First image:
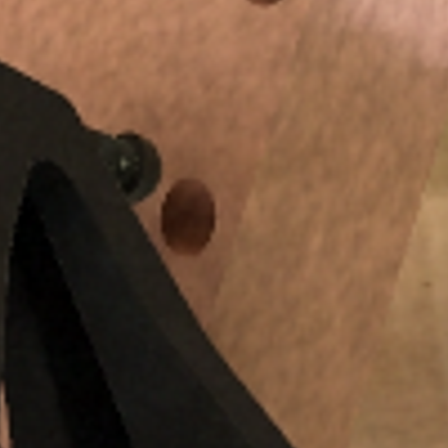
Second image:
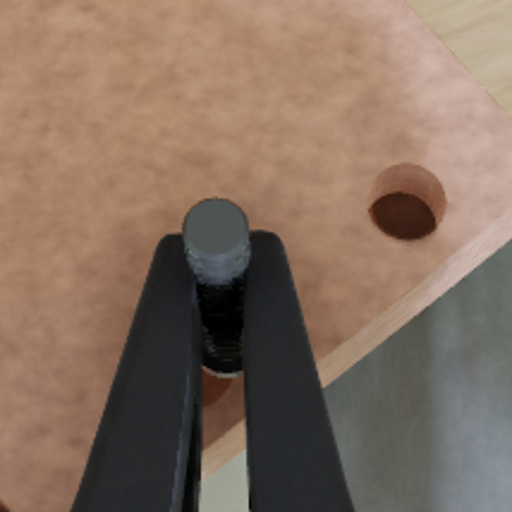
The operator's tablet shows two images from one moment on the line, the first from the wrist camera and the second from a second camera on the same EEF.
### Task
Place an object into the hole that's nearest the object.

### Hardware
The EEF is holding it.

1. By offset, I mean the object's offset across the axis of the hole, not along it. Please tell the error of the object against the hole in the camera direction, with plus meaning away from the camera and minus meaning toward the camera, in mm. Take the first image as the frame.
-3.6 mm

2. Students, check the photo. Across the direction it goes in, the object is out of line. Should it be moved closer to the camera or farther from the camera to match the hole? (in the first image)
Farther

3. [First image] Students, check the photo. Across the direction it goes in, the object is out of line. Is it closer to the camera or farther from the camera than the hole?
Closer

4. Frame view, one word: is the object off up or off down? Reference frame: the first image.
up

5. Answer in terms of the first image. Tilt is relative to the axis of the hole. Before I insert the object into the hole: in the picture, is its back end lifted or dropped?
Lifted

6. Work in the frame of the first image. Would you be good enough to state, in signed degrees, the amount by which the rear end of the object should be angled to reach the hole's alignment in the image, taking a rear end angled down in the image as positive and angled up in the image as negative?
+6°

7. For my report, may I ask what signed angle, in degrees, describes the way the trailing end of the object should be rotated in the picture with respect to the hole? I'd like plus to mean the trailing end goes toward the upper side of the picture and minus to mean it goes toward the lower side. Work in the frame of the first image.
-6°
